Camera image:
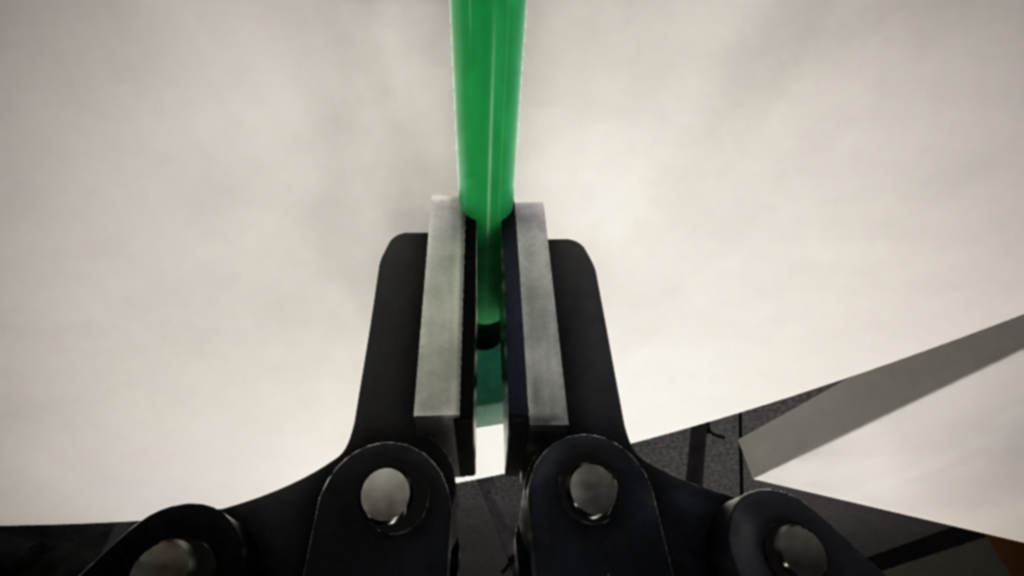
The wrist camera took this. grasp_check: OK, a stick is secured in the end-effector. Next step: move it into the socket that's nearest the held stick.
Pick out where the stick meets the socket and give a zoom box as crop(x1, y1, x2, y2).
crop(380, 200, 590, 410)
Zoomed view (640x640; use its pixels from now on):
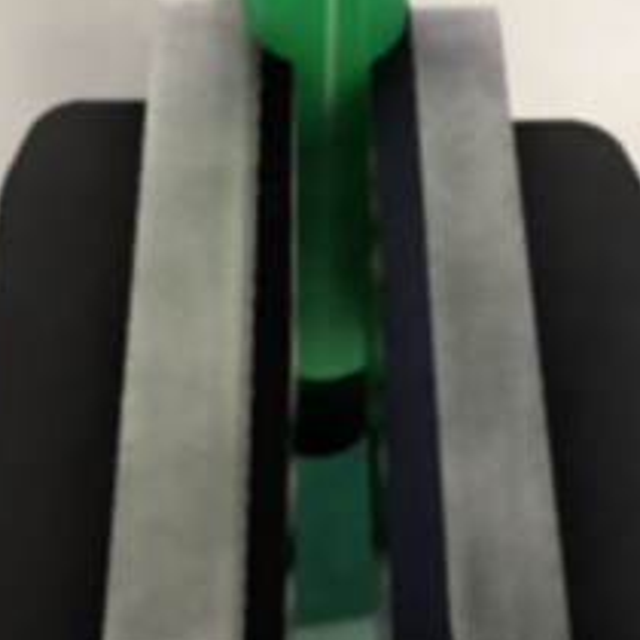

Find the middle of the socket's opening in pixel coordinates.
(314, 395)

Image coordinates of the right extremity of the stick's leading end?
(385, 327)

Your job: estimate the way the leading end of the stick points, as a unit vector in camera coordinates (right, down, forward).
[-0.06, 0.61, 0.79]

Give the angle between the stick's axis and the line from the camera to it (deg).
35.5

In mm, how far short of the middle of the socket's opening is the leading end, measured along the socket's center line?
23 mm

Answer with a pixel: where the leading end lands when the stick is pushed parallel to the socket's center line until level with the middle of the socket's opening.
(318, 426)

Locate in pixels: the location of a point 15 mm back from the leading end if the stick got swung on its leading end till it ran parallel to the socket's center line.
(324, 231)

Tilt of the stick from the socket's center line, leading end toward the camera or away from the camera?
Toward

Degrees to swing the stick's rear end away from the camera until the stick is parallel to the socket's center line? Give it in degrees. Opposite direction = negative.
-16.0

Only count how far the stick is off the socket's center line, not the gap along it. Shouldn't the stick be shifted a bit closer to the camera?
No

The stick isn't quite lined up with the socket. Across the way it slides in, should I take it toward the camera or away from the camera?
away
